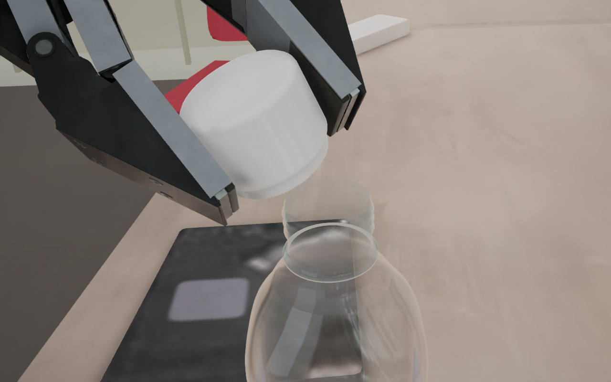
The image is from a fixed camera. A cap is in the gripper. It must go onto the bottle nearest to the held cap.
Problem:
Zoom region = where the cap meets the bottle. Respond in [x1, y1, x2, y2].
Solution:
[140, 0, 500, 360]
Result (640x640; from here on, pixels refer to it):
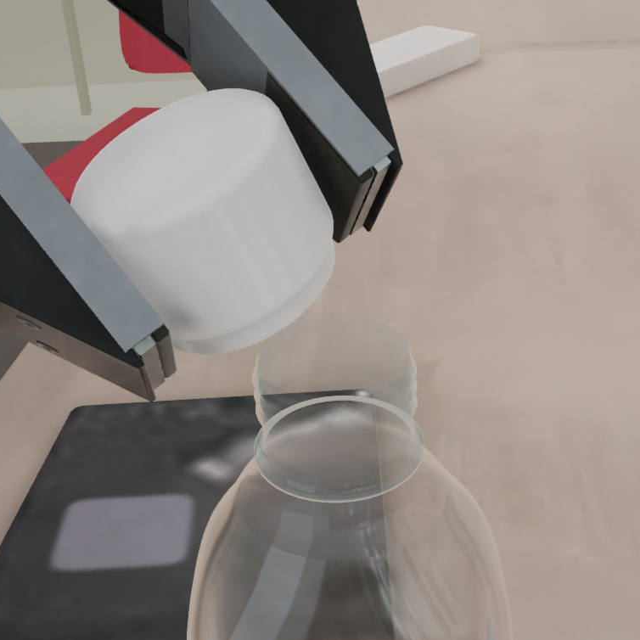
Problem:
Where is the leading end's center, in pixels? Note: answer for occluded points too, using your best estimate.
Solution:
(245, 285)
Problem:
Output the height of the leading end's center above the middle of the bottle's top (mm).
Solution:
18.3
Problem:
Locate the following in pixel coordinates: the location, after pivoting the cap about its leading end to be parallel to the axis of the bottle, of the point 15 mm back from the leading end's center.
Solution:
(235, 190)
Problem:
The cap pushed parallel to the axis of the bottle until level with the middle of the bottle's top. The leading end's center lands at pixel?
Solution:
(256, 388)
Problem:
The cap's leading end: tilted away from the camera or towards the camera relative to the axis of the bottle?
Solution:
Away
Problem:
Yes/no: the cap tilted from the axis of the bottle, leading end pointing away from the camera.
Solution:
Yes
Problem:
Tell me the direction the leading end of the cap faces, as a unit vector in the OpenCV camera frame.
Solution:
[0.39, 0.69, 0.61]
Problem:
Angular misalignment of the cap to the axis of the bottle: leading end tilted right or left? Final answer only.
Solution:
Right
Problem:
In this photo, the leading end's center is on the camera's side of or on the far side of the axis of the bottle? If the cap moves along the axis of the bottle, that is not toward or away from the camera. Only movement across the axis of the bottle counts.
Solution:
Camera's side
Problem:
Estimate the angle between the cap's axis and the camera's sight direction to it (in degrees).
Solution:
56
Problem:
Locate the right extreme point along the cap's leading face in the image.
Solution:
(336, 251)
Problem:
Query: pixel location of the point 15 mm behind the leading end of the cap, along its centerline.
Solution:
(200, 207)
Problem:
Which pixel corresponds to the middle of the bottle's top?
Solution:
(334, 364)
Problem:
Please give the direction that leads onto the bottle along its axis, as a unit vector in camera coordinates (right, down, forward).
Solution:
[0.07, 0.87, 0.49]
